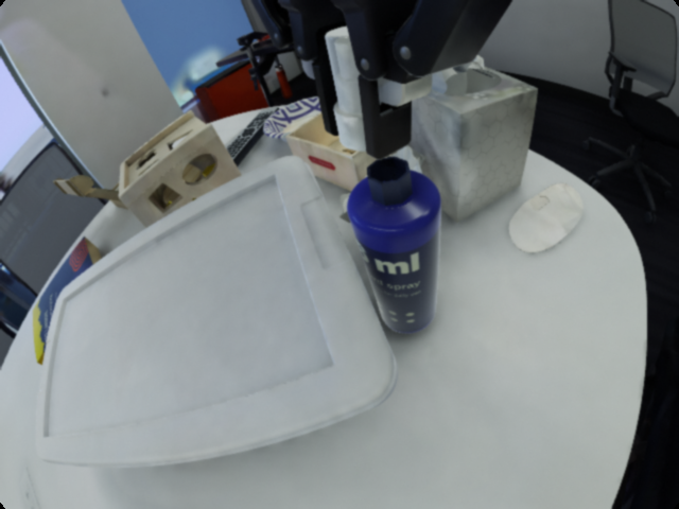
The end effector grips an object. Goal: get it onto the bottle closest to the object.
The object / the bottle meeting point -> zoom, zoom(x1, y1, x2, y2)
zoom(320, 110, 430, 220)
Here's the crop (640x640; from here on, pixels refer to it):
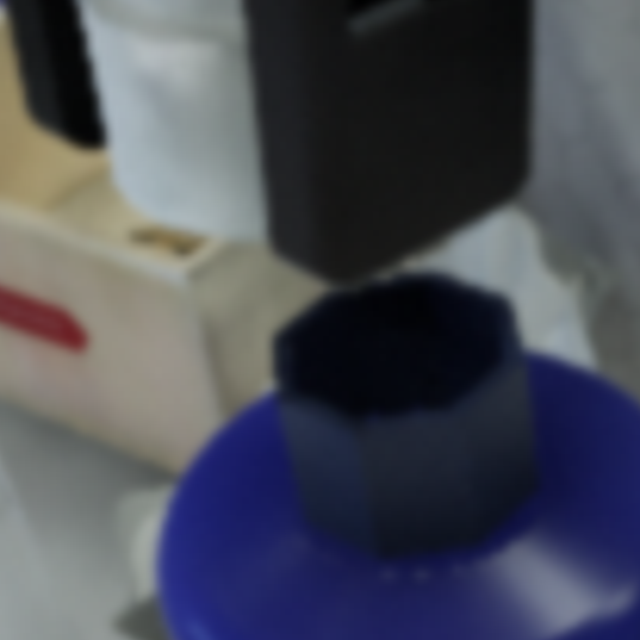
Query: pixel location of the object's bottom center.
[283, 143]
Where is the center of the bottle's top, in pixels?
[396, 346]
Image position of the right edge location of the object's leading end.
[454, 124]
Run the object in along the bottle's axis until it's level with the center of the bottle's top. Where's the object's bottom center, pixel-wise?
[318, 302]
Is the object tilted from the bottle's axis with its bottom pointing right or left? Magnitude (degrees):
left, 4°
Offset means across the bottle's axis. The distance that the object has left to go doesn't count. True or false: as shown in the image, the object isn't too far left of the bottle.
False
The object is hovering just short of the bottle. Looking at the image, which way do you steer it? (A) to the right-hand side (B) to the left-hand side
A
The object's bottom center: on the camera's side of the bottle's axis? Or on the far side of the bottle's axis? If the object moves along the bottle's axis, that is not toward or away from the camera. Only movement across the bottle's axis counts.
far side
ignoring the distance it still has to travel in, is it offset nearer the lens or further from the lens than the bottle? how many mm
further from the lens, 8 mm
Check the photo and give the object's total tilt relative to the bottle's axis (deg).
5°
